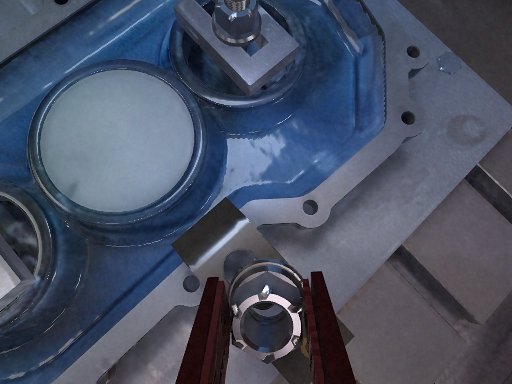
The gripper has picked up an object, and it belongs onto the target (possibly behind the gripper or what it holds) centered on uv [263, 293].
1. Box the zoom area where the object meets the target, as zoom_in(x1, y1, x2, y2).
zoom_in(190, 220, 330, 360)
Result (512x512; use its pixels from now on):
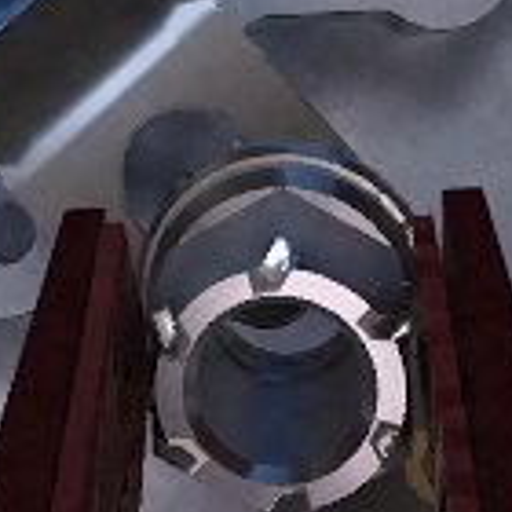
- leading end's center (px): (285, 285)
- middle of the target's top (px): (267, 270)
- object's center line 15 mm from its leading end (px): (282, 343)
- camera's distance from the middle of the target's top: 16.6 cm
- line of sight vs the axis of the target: 7°
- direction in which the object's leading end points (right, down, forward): [0.05, -0.07, 1.00]
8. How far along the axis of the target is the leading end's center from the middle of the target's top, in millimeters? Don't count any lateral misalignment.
Hard to tell from nearly end-on: roughly 9 to 27 mm. A look from the side would settle it.
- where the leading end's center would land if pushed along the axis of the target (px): (268, 269)
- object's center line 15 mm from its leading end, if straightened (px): (300, 299)
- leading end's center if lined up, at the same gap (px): (284, 286)
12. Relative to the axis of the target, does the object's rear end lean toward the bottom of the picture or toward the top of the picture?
down
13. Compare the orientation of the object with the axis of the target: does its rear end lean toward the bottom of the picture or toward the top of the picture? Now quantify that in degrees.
16° down
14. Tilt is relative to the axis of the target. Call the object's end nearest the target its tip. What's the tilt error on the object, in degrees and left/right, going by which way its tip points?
7° right
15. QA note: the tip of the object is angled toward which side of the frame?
Right
